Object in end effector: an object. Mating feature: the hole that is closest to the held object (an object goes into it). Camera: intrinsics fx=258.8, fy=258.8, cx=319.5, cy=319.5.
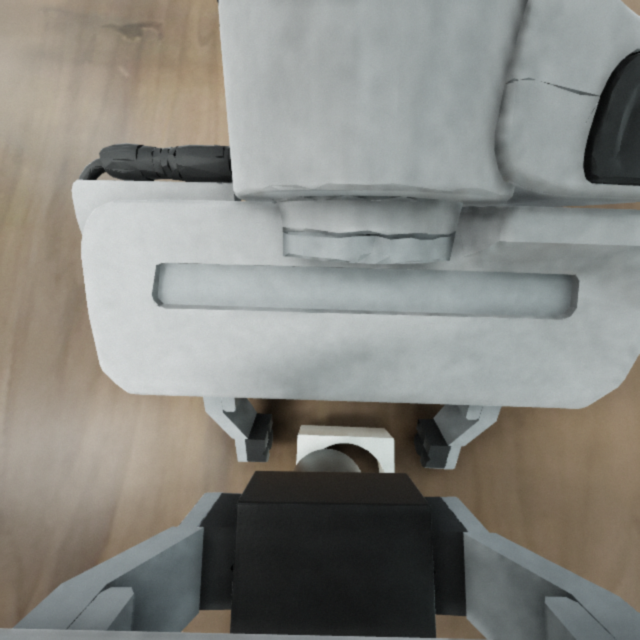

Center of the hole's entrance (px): [344, 488]
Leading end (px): [326, 488]
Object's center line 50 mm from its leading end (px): [330, 579]
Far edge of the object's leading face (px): [330, 530]
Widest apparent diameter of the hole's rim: 94 px
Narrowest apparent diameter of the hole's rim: 85 px
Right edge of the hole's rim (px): [387, 484]
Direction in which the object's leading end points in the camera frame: [0.01, 0.14, 0.99]
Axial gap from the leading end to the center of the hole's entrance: 1.4 mm
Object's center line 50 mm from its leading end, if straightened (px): [329, 575]
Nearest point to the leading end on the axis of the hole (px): [345, 490]
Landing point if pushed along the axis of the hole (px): [326, 487]
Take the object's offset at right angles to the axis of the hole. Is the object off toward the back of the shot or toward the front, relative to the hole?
Toward the front
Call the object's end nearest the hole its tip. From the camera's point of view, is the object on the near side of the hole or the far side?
The near side.
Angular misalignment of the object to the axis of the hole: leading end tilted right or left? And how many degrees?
0°
